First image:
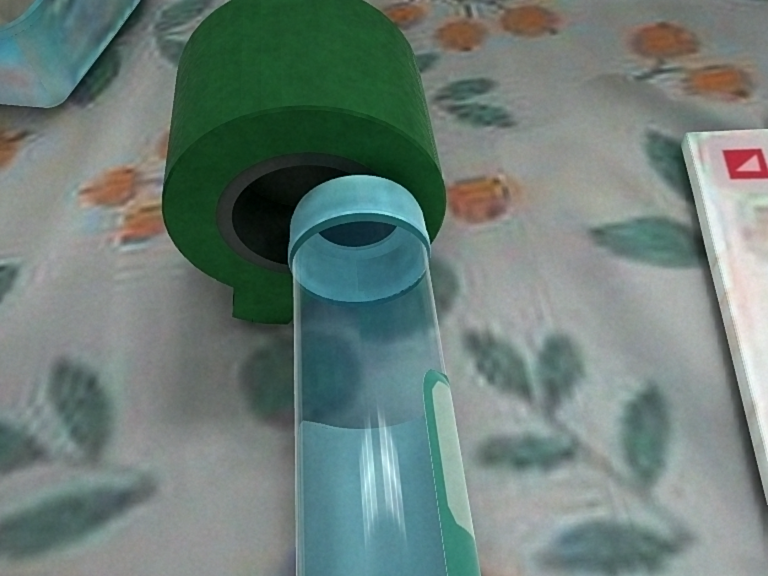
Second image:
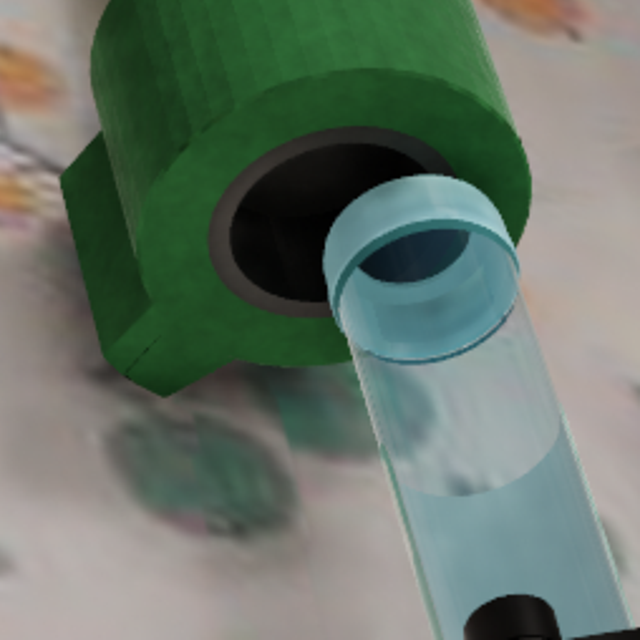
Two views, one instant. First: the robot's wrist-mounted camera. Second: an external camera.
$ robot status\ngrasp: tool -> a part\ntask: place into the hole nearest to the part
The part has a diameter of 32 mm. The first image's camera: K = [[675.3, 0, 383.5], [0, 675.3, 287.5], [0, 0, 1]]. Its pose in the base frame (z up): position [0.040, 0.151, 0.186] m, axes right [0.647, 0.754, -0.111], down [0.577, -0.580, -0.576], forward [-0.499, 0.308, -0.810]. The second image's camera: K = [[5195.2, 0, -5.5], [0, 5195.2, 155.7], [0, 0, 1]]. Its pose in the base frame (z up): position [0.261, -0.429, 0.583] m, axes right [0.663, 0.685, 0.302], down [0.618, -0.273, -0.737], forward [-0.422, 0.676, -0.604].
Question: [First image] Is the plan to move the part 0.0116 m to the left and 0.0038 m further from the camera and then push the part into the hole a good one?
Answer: Yes. It's already straight, so go ahead.
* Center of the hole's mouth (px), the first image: x=308, y=220
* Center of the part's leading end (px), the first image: x=356, y=218
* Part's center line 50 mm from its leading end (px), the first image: x=373, y=411
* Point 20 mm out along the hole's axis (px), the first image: x=311, y=286
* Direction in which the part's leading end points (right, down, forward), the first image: [-0.09, -0.80, 0.60]
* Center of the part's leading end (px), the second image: x=410, y=238
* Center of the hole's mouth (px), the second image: x=335, y=223
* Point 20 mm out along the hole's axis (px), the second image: x=360, y=305
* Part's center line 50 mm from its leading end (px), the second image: x=475, y=444
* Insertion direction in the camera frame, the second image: [-0.16, -0.66, 0.73]
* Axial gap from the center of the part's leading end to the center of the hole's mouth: 0.0041 m
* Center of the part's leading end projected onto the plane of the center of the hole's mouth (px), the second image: x=405, y=222
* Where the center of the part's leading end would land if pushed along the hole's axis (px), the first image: x=355, y=206
